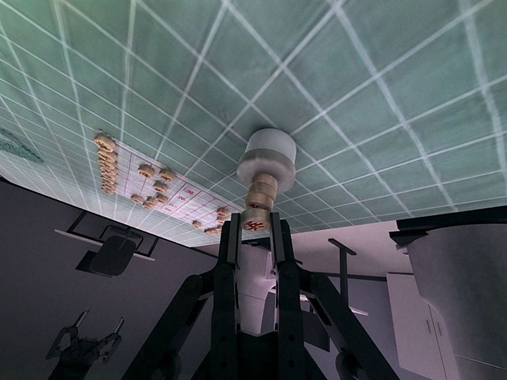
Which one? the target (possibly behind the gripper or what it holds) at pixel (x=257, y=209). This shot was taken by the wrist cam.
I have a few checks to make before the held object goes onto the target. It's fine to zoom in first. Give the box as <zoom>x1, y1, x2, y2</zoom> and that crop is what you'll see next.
<zoom>190, 150, 290, 250</zoom>
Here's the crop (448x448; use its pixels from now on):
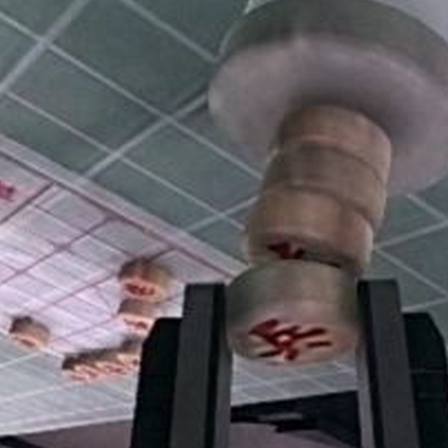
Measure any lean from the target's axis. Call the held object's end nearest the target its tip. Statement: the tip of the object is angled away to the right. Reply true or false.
false
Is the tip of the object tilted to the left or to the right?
The tip is tilted to the left.
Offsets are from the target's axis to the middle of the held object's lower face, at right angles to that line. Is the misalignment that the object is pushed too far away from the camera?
No
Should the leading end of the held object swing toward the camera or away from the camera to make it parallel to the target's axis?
toward
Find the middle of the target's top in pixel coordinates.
(300, 265)
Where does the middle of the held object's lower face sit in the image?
(291, 291)
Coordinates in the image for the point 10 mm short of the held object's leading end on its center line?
(292, 341)
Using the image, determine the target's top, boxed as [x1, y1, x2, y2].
[239, 232, 364, 294]
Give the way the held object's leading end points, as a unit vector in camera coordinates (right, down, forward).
[-0.01, -0.80, 0.60]
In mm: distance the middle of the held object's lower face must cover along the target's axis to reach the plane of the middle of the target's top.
6.8 mm
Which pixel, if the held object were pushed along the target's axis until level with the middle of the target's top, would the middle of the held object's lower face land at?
(299, 259)
